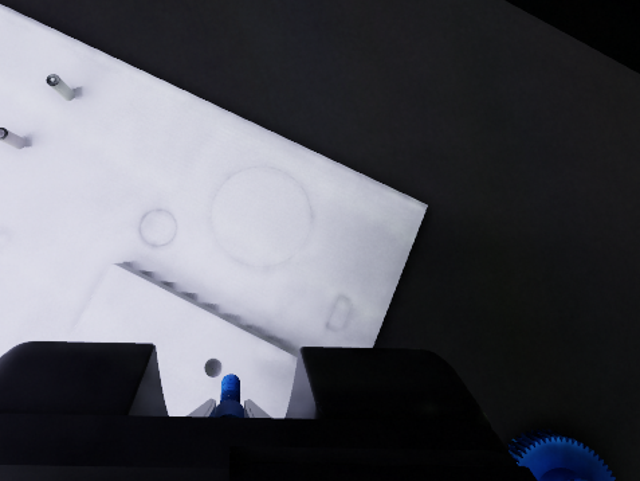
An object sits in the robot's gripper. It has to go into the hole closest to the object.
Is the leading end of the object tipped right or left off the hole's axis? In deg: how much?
0 degrees
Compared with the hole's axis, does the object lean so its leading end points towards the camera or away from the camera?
Towards
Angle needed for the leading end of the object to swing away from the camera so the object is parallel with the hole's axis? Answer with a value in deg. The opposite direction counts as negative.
16
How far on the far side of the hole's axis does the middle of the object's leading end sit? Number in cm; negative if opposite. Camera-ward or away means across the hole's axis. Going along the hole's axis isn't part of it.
-0.4
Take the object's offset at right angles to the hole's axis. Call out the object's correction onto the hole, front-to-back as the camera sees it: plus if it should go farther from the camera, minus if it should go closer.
+4 mm
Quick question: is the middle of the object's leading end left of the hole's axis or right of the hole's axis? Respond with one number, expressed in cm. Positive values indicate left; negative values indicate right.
-0.9
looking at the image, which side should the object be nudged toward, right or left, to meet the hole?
left
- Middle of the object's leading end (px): (230, 381)
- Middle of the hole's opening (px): (213, 367)
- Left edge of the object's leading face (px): (221, 381)
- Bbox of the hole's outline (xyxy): [204, 358, 222, 377]
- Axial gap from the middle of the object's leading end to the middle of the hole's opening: 3.3 cm
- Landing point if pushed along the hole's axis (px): (231, 360)
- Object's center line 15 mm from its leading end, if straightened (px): (230, 395)
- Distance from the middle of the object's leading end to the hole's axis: 1.0 cm
